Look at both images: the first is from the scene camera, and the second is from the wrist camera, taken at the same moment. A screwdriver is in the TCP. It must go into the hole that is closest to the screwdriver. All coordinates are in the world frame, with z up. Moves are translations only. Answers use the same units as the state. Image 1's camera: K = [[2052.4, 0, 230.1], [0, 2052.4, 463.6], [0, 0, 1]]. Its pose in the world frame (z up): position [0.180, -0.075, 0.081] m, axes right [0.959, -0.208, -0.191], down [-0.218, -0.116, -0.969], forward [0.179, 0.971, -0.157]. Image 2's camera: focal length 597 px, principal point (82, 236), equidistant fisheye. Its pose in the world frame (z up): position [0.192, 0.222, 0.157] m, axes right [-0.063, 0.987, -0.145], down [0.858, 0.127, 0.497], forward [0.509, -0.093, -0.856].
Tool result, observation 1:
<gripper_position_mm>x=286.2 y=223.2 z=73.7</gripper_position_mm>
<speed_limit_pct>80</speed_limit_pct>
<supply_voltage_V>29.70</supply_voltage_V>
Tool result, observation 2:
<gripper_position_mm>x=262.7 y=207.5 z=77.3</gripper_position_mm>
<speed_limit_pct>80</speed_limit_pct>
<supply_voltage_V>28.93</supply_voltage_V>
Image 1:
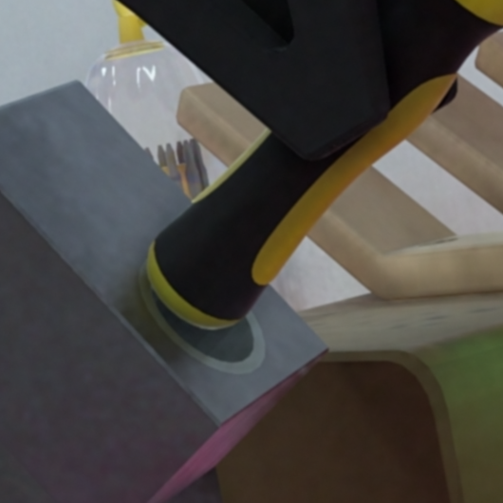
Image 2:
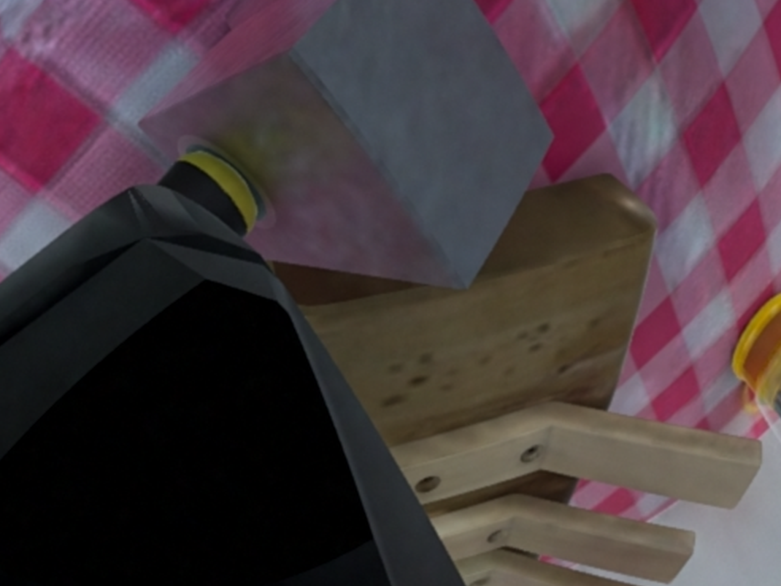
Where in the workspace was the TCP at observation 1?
x=286.2 y=223.2 z=73.7
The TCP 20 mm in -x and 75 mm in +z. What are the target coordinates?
x=242.7 y=207.5 z=152.3
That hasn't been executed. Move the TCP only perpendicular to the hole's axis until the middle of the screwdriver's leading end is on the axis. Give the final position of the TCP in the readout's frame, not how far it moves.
x=265.2 y=207.0 z=74.1
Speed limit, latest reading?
80%
